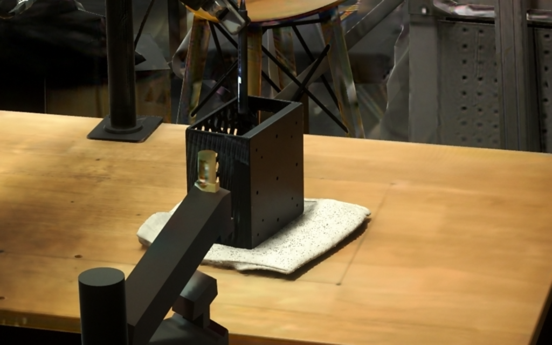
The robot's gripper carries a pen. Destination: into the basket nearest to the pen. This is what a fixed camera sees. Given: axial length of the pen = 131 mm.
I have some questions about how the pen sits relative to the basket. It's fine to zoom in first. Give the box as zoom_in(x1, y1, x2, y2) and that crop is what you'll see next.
zoom_in(130, 30, 310, 210)
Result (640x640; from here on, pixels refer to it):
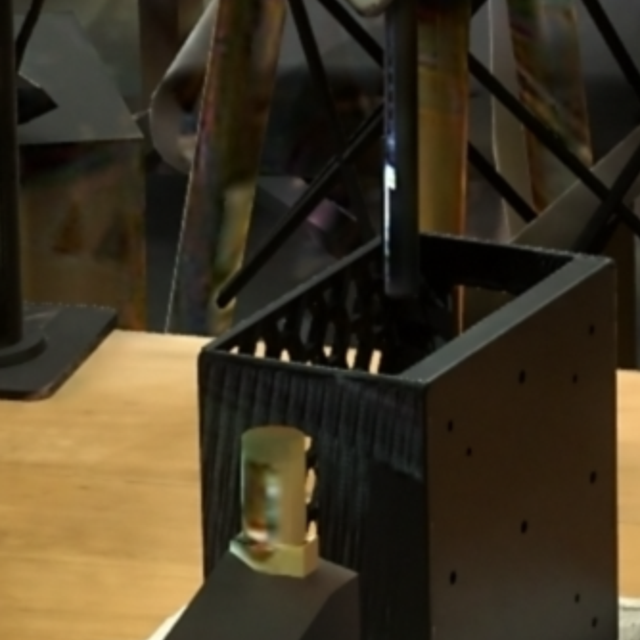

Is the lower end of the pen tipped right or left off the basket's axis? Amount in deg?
Left, 1°

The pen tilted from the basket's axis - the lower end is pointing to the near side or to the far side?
Near side
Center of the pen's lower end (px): (402, 296)
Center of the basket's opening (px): (398, 302)
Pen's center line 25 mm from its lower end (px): (402, 217)
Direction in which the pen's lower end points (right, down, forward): [0.00, 0.98, 0.20]
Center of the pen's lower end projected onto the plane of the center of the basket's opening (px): (402, 299)
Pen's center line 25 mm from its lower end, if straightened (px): (400, 220)
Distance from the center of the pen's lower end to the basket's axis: 3 mm
